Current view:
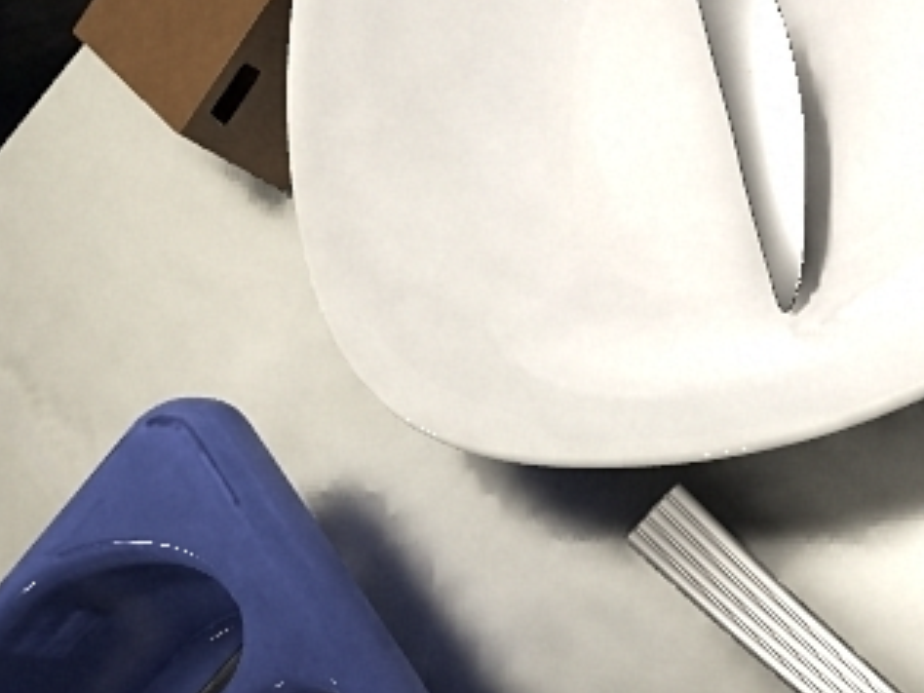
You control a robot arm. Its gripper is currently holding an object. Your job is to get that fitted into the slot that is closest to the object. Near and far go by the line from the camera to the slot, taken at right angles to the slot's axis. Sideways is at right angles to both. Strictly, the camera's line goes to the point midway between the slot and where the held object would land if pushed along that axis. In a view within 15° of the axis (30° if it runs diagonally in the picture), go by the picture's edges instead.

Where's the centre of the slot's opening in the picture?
(234, 94)

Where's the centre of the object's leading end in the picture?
(651, 511)

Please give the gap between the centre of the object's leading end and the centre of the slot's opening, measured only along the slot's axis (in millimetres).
177.6 mm

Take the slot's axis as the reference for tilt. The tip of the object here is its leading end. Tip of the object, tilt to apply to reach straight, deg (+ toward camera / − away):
3°

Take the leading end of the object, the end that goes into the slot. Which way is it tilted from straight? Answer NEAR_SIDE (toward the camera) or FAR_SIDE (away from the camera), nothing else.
FAR_SIDE

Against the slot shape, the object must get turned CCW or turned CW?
CCW

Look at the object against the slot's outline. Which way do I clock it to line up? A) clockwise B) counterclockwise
B

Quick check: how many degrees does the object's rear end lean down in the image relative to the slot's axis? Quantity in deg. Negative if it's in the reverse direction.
0

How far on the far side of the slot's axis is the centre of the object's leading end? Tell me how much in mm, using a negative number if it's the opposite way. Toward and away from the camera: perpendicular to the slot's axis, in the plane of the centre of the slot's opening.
-6.8

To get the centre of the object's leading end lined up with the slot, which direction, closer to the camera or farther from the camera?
Farther

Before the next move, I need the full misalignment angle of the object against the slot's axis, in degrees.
3°
